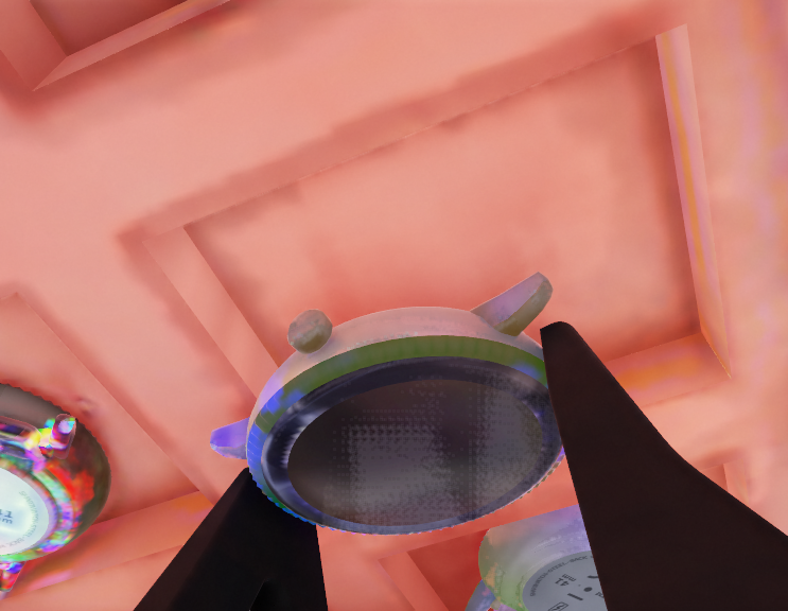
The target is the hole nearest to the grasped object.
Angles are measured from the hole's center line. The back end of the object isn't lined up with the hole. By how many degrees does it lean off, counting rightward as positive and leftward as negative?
+3°
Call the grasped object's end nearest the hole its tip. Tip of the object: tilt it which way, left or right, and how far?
3° to the right
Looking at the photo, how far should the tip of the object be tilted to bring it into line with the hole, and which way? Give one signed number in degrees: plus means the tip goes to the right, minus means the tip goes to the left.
3°
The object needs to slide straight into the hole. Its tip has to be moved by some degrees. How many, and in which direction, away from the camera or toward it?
8 degrees, away from the camera.
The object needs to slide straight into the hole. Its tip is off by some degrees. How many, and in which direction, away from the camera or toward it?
8 degrees, toward the camera.
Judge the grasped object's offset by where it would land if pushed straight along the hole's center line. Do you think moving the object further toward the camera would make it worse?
No
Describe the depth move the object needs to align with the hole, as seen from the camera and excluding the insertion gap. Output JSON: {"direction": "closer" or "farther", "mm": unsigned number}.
{"direction": "closer", "mm": 7.8}
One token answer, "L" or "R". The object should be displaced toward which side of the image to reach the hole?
R
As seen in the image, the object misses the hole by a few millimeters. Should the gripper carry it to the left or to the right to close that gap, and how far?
To the right, 9.8 mm
